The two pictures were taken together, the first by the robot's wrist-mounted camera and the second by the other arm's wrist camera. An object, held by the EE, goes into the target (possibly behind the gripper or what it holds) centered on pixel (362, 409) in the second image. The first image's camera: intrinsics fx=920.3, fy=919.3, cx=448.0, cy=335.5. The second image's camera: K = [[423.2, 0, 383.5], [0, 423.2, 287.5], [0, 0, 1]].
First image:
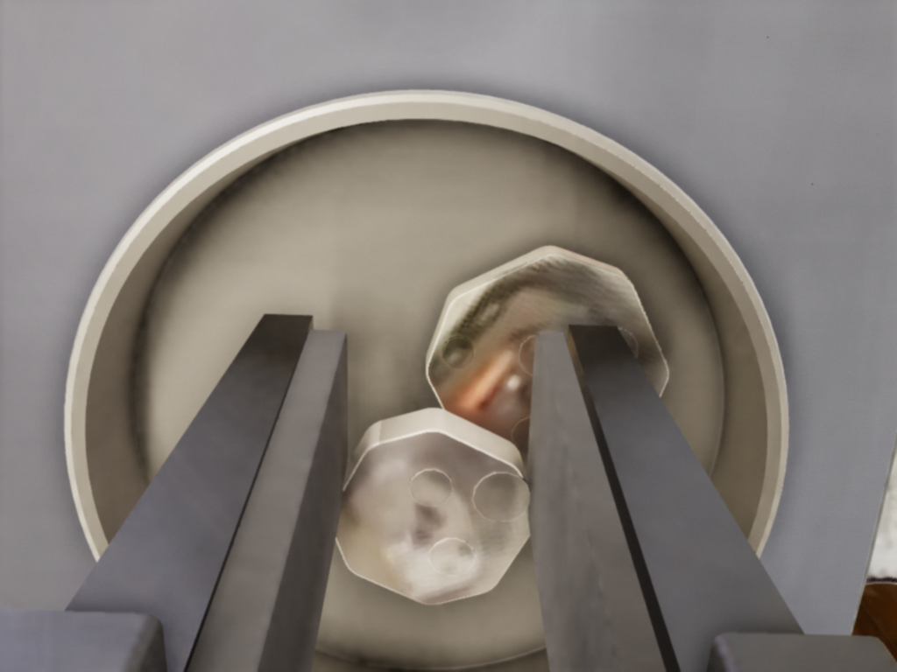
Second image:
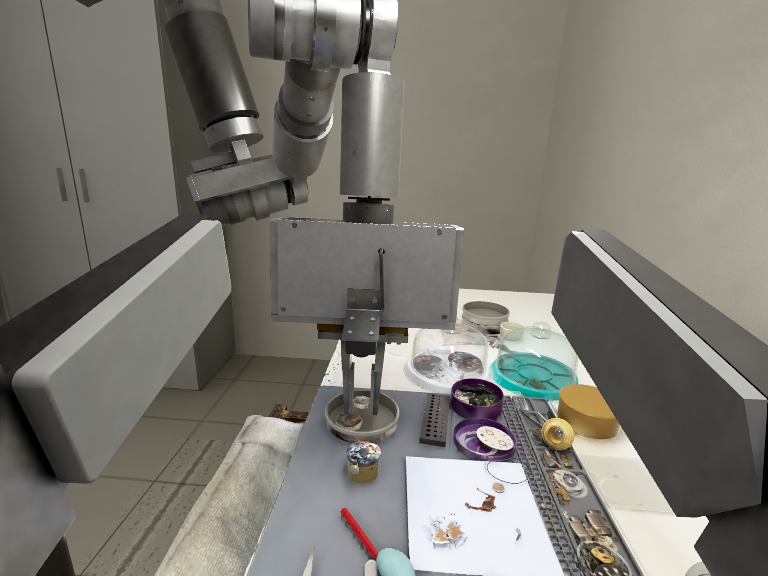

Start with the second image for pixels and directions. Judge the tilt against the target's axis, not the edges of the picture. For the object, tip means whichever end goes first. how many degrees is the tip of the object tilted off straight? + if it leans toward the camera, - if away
+6°

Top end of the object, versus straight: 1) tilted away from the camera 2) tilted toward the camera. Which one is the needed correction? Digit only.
2

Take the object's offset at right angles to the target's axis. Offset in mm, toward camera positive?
-0.7 mm

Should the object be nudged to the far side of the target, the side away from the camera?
No
